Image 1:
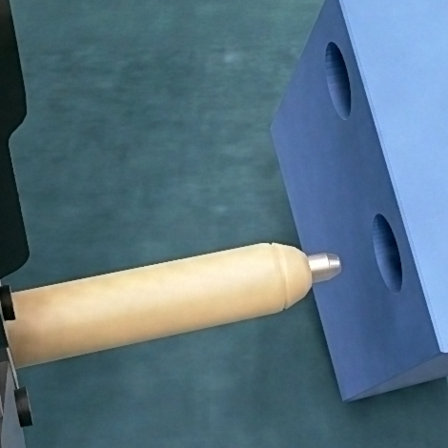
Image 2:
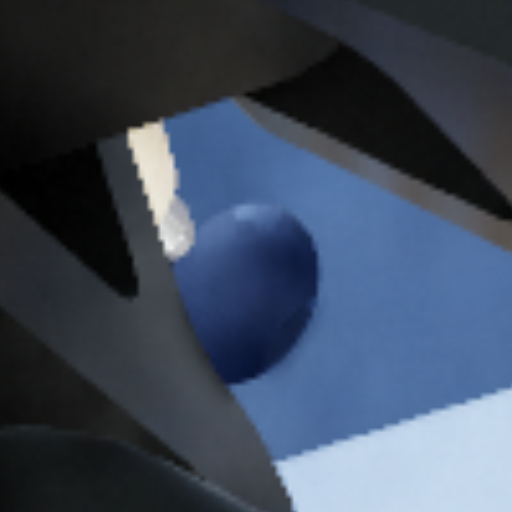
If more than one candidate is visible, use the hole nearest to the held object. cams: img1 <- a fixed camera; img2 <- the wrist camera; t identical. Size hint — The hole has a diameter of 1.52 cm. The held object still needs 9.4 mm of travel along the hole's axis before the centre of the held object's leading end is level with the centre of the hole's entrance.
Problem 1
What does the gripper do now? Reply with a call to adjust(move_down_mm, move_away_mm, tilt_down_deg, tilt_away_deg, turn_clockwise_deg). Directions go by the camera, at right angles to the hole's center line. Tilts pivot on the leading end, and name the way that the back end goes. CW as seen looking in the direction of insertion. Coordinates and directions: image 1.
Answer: adjust(0.3, 0.5, 1, 1, 0)
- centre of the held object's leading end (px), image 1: [339, 263]
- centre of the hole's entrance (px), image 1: [387, 254]
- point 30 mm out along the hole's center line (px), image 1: [230, 290]
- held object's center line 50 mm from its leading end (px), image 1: [64, 320]
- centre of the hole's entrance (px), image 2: [238, 292]
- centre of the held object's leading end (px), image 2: [178, 240]
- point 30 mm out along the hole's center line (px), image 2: [27, 102]
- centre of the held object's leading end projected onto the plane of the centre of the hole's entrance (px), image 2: [241, 297]
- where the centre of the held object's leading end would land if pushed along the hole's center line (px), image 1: [387, 252]
